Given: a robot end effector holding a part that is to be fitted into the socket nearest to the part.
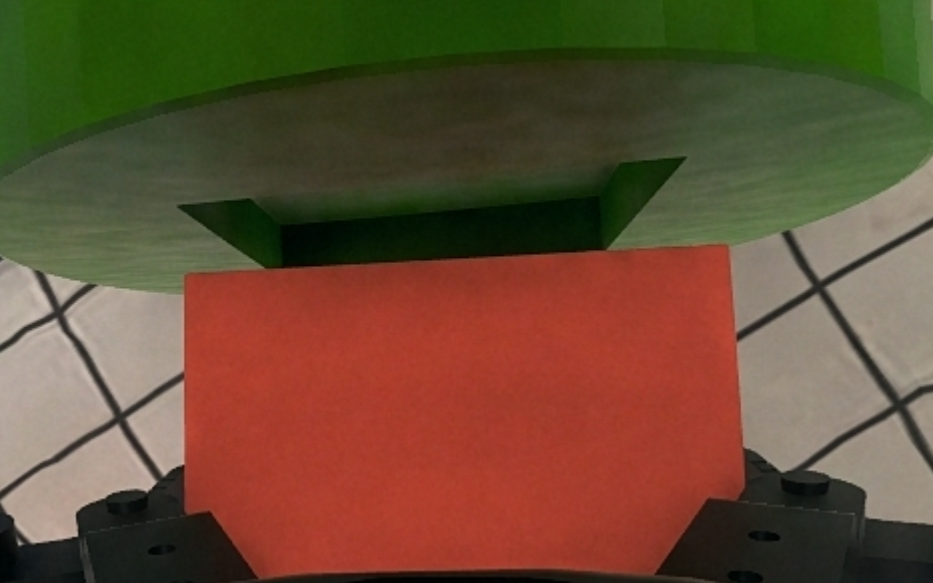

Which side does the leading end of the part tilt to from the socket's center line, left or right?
Right
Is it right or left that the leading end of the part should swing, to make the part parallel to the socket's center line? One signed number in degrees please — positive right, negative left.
-2
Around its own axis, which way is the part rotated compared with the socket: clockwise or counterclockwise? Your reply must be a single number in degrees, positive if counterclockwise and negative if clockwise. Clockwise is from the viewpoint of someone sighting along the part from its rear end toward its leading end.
-1
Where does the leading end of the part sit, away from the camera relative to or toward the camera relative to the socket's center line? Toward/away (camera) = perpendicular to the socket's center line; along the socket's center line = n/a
Toward
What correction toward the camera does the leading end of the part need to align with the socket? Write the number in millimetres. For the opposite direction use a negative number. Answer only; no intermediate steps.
-15.8
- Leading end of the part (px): (448, 295)
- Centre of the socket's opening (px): (433, 234)
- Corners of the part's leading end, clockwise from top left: (180, 271), (730, 240), (620, 311), (284, 328)
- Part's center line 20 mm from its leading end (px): (453, 417)
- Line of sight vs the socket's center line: 78°
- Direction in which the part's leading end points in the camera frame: [-0.04, -1.00, 0.04]
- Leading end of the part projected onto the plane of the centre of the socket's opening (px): (443, 213)
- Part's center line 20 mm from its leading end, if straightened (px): (457, 416)
